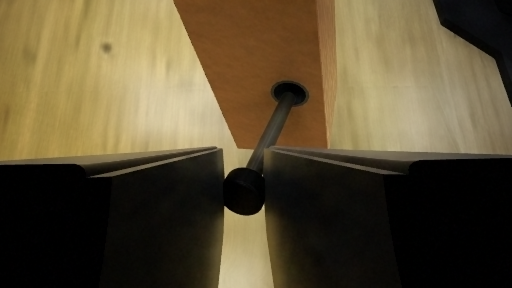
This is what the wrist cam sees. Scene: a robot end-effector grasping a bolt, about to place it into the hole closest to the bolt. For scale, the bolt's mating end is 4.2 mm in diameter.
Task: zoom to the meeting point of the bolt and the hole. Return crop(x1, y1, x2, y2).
crop(190, 40, 360, 210)
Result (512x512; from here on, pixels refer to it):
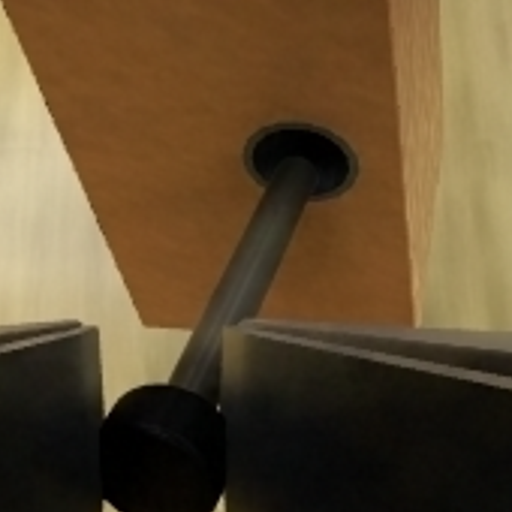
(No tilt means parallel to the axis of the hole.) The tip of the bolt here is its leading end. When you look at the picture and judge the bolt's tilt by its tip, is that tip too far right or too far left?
The tip is too far right.
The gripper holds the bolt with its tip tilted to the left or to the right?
The tip is tilted to the right.
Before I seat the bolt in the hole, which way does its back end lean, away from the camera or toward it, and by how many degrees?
Toward the camera, by 19.9 degrees.
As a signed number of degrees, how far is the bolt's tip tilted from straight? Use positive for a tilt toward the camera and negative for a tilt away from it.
-19.9°
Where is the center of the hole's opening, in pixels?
(300, 163)
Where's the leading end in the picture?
(298, 169)
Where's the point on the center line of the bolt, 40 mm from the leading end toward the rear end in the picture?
(181, 418)
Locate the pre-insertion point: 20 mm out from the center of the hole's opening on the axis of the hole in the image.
(265, 323)
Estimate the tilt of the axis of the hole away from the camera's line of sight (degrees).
49.2°
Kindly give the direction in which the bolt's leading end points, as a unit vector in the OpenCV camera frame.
[0.29, -0.56, 0.77]
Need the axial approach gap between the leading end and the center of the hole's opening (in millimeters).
1.1 mm
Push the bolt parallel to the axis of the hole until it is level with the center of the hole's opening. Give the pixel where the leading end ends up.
(300, 161)
